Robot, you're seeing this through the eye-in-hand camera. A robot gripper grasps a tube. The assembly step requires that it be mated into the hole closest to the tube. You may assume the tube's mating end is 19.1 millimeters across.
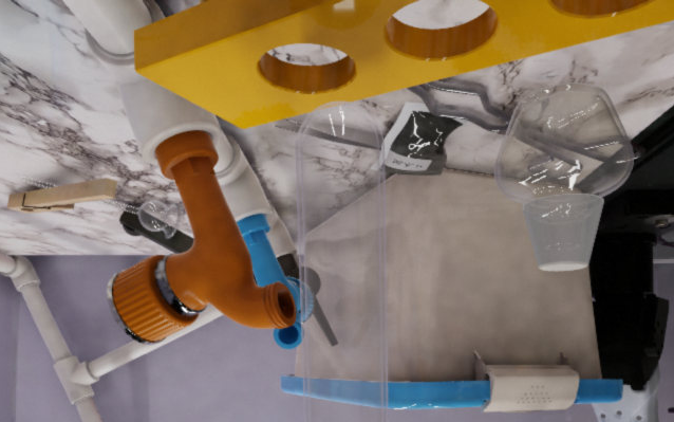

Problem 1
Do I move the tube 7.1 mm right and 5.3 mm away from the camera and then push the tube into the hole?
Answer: Not yet. That move goes the wrong way. Swing the tube's tail end 11° towards the camera, pivoting on its leading end. Shift the tube 7.1 mm left and 5.3 mm away from the camera. Then push it straight in.
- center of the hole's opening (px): (307, 70)
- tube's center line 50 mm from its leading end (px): (344, 330)
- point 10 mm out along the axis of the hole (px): (307, 114)
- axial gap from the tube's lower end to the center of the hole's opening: 9.6 mm
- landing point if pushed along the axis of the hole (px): (339, 59)
